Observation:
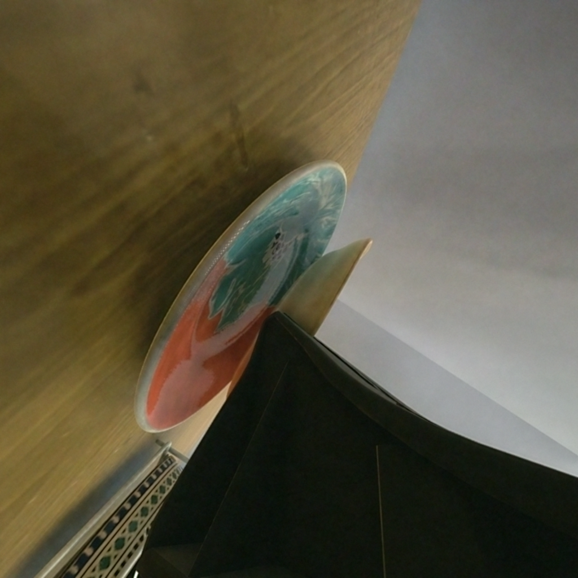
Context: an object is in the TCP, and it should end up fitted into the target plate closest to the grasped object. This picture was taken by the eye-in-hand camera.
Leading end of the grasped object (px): (281, 319)
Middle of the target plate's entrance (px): (274, 301)
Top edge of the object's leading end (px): (321, 263)
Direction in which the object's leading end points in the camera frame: [-0.81, -0.55, 0.19]
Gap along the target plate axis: 11.2 mm
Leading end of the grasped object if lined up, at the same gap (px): (284, 309)
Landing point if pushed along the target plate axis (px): (272, 313)
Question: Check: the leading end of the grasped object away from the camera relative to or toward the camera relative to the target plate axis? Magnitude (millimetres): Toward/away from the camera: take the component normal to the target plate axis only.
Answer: Unclear from this view: somewhere between 18.0 mm away and 34.0 mm away. I'd look again from closer, or from another side.
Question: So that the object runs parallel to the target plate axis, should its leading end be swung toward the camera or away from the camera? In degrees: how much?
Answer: 0 degrees
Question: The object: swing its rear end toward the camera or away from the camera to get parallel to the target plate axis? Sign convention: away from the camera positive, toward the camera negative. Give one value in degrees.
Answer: 0
